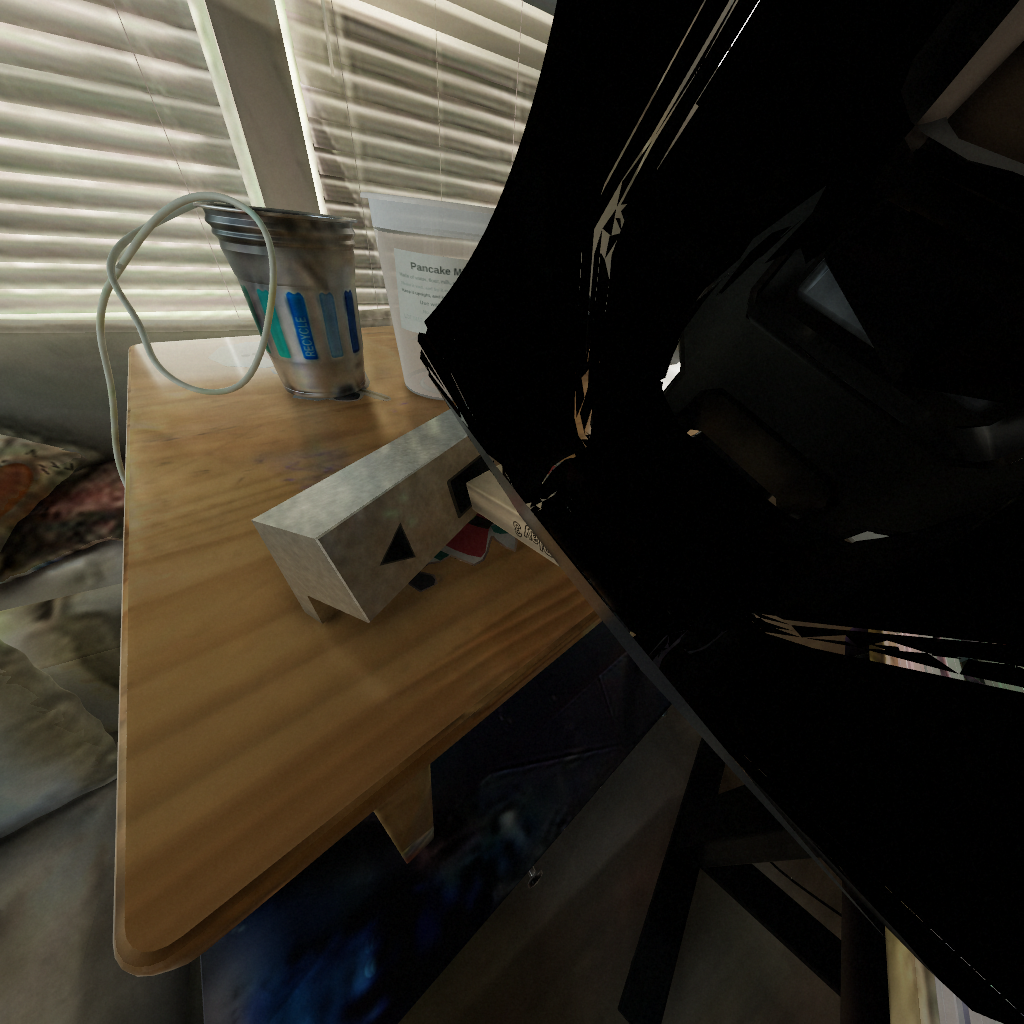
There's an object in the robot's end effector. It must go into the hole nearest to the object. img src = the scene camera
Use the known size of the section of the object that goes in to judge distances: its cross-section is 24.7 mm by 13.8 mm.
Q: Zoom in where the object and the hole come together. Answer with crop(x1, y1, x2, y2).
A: crop(410, 410, 530, 530)
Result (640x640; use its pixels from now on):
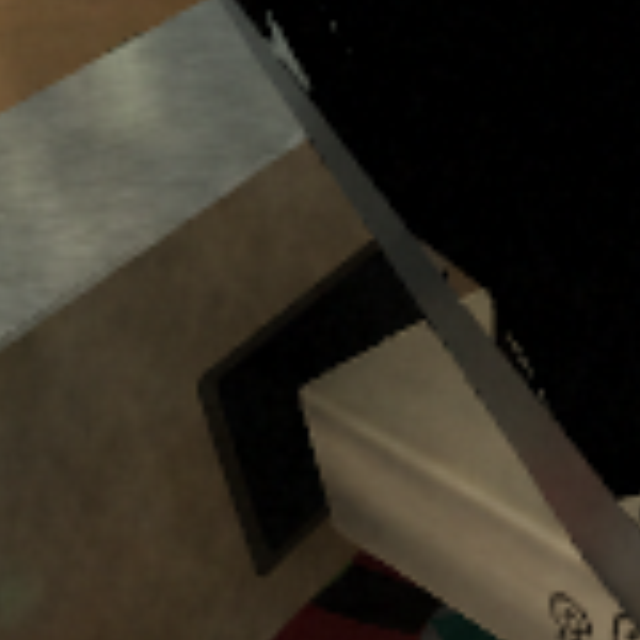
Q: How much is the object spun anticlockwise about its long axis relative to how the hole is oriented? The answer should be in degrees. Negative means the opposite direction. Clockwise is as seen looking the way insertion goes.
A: 2.0
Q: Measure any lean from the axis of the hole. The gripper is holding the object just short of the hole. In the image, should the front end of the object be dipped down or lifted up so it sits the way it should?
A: down
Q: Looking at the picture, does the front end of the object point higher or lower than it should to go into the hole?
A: higher
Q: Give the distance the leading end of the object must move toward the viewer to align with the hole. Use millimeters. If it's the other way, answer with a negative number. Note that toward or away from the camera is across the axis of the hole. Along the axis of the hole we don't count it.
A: 0.6
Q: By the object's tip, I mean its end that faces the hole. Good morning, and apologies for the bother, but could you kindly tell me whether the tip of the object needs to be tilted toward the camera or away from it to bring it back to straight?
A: Toward
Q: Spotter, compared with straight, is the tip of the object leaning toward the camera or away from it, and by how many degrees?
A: Away from the camera, 15.0°
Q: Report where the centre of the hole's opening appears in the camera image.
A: [338, 387]
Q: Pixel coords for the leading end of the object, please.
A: [437, 390]
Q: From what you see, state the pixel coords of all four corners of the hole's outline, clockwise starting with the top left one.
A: [213, 382], [402, 229], [441, 392], [269, 557]
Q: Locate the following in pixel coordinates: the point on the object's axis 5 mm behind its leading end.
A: [476, 411]
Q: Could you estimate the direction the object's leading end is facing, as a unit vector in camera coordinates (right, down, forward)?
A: [-0.65, -0.39, 0.65]
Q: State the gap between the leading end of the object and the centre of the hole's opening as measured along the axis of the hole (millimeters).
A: 9.3 mm
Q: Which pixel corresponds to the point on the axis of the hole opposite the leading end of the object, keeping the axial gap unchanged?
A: [432, 397]
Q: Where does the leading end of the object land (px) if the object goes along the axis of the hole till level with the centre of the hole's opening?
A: [343, 380]
